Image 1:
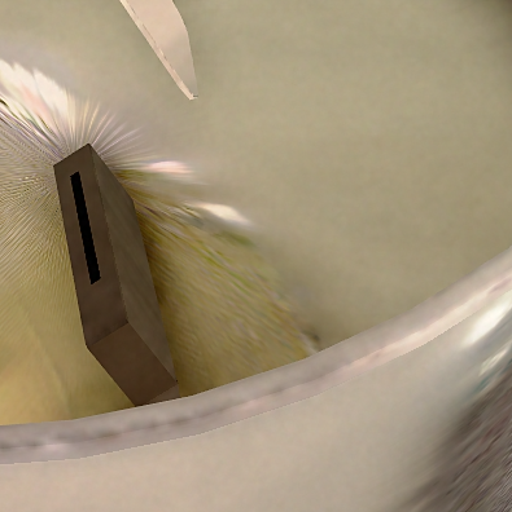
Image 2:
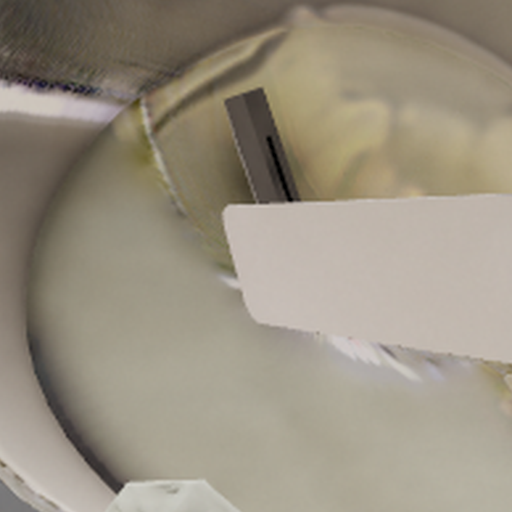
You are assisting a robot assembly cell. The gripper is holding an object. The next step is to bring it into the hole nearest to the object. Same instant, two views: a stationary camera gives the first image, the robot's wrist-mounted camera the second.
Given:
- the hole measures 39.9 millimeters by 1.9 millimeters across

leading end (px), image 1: [191, 65]
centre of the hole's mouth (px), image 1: [84, 225]
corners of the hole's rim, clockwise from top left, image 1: [70, 176], [78, 170], [100, 278], [91, 284]
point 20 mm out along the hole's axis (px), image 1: [20, 144]
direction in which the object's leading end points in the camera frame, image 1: [0.53, 0.70, 0.48]
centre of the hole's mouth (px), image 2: [287, 192]
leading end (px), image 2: [235, 263]
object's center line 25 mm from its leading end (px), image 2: [269, 266]
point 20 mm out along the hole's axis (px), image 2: [315, 187]
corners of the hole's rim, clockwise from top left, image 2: [265, 137], [270, 135], [308, 246], [303, 248]
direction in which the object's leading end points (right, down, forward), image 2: [-0.44, 0.05, 0.90]
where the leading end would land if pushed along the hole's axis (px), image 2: [225, 264]
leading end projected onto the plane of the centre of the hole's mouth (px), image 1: [215, 98]
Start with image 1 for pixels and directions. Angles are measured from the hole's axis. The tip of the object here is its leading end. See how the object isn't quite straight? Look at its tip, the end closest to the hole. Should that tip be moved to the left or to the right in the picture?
Right
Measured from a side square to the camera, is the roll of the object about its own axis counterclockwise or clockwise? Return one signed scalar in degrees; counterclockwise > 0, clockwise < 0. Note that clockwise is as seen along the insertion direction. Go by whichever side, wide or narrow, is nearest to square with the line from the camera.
-10
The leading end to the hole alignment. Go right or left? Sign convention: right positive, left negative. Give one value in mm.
-32.4
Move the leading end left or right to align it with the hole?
left
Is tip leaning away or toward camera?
toward
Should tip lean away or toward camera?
away
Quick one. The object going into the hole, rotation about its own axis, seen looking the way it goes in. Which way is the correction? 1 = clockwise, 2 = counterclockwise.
2
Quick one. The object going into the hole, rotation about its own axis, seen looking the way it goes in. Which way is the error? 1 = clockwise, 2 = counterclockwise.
1
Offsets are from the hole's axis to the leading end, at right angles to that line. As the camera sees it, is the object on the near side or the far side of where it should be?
the far side
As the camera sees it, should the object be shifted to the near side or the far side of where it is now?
the near side
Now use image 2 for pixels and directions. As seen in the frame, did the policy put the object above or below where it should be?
Below
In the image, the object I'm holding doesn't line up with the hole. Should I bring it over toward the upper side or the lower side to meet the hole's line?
upper
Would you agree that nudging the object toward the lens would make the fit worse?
Yes
